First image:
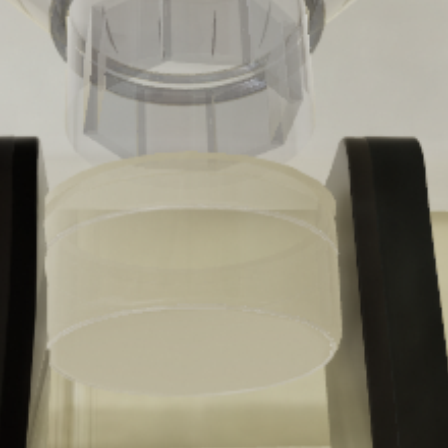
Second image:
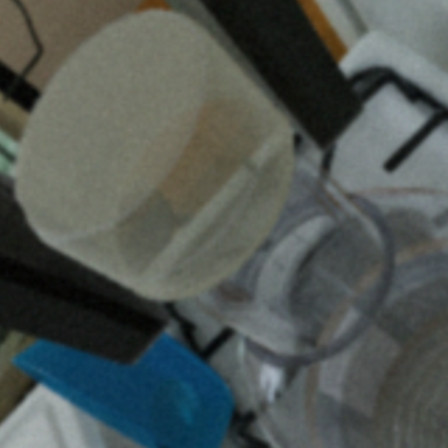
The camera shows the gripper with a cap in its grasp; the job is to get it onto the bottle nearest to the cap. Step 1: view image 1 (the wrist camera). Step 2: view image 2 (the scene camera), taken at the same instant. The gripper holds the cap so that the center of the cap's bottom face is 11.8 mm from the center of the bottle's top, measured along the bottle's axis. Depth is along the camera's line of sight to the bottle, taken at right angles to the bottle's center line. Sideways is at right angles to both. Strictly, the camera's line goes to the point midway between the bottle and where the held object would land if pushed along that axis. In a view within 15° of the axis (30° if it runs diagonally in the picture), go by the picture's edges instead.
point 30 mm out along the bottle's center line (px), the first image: [200, 410]
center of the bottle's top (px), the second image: [262, 239]
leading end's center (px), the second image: [194, 190]
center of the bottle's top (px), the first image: [190, 116]
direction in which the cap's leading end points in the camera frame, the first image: [-0.03, -0.88, 0.47]
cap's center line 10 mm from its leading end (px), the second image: [128, 139]
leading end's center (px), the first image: [188, 218]
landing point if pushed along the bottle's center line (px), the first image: [185, 113]
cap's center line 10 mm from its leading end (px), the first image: [190, 321]
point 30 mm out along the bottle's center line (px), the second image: [59, 77]
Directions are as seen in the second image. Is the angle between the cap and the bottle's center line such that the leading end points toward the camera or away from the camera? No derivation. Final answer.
away
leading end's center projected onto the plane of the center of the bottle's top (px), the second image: [257, 240]
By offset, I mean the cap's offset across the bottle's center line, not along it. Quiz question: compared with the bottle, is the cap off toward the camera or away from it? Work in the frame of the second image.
Away from it
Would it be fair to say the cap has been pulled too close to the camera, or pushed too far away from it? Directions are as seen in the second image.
pushed
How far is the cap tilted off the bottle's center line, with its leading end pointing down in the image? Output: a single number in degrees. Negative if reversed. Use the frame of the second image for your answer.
-1
